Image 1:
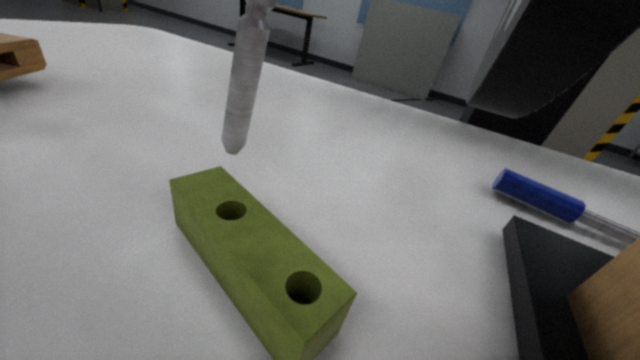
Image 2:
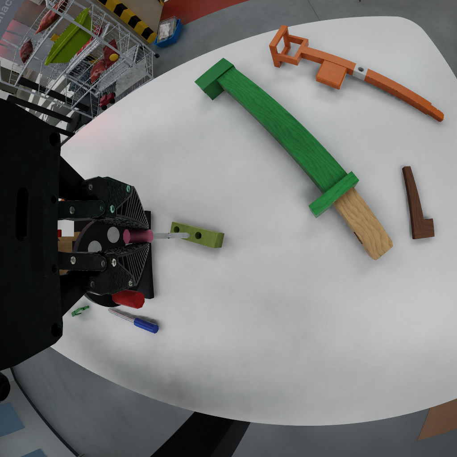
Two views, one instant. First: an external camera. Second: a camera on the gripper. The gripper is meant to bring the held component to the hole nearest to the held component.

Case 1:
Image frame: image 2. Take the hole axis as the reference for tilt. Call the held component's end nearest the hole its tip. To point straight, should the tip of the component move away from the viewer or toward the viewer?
away

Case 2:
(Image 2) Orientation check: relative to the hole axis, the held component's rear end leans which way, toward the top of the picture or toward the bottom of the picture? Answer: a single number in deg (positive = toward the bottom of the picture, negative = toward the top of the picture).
1

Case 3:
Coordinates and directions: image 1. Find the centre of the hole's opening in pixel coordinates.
(231, 210)

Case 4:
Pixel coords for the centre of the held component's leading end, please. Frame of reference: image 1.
(231, 151)

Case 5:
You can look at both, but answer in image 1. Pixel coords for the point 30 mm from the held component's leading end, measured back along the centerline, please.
(254, 26)

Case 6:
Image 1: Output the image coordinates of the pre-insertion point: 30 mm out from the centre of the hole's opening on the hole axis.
(232, 116)

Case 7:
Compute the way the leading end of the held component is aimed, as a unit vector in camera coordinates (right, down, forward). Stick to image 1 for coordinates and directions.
[-0.34, 0.74, 0.58]

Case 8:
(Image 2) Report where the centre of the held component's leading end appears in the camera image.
(188, 235)

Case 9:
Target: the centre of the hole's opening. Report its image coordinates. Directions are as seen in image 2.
(198, 235)

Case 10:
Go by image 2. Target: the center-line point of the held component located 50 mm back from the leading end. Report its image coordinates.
(153, 236)

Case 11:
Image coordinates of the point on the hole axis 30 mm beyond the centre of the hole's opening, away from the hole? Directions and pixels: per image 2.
(184, 235)

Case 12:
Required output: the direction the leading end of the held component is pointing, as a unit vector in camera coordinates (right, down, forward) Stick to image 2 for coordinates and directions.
[0.53, 0.01, 0.85]

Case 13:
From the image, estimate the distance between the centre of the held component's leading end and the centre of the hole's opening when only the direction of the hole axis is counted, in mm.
20.4 mm

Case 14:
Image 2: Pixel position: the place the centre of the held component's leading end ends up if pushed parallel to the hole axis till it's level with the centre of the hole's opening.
(198, 235)

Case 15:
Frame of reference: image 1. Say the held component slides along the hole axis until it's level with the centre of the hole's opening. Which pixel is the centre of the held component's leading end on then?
(231, 210)

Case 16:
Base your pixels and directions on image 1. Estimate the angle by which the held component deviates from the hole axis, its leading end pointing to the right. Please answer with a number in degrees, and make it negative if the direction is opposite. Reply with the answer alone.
-7
